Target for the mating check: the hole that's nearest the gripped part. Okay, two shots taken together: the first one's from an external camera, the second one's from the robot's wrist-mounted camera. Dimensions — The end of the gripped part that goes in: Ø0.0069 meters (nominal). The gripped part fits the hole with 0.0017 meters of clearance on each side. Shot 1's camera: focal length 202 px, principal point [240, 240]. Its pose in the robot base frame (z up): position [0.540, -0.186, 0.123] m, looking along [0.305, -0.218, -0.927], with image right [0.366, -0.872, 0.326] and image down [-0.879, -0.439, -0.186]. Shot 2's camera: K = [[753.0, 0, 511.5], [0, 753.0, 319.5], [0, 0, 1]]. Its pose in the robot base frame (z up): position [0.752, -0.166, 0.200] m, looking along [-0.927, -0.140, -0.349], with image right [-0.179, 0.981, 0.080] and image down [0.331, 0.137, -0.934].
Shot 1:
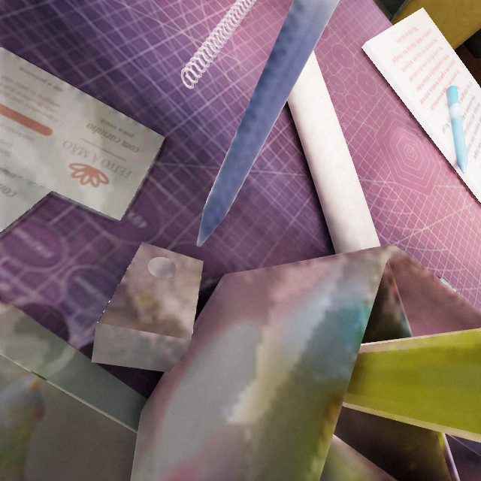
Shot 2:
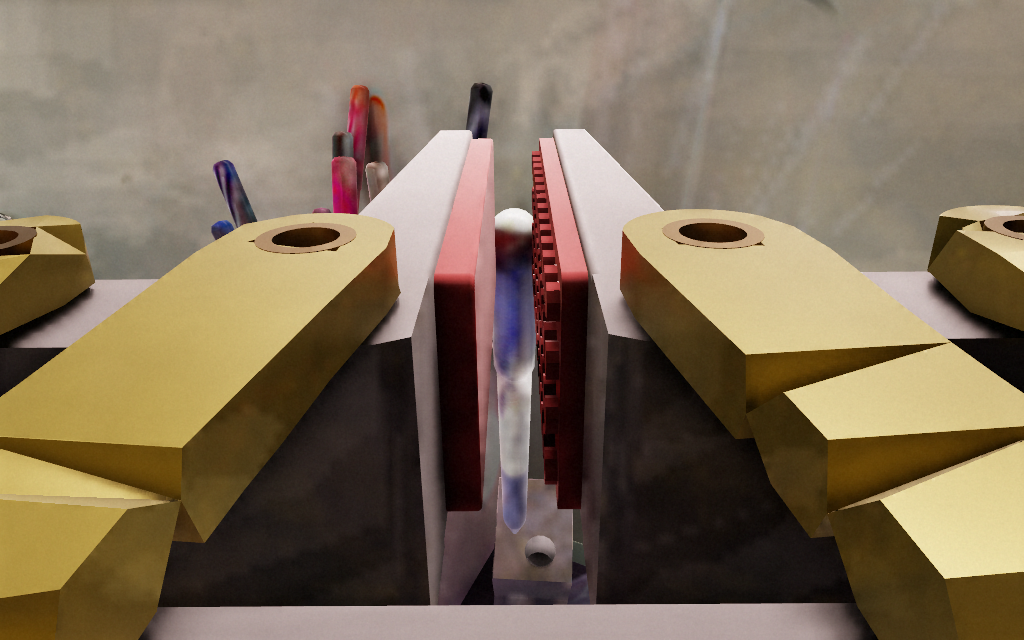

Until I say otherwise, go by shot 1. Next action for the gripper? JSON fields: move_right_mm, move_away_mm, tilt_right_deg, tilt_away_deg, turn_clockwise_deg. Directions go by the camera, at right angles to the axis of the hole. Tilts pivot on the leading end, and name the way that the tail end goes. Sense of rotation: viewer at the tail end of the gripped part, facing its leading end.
{"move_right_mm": -8.5, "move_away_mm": 0.5, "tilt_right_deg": 0, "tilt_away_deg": 1, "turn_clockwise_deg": 0}
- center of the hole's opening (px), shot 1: [162, 267]
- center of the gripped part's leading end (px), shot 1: [198, 245]
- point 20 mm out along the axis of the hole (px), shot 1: [177, 228]
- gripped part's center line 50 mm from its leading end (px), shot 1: [280, 74]
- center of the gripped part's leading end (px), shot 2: [514, 531]
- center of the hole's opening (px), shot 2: [540, 551]
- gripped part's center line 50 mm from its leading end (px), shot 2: [514, 474]
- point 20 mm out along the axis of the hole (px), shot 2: [541, 534]
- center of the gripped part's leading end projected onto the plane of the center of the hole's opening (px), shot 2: [515, 545]
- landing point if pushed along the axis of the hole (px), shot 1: [183, 275]
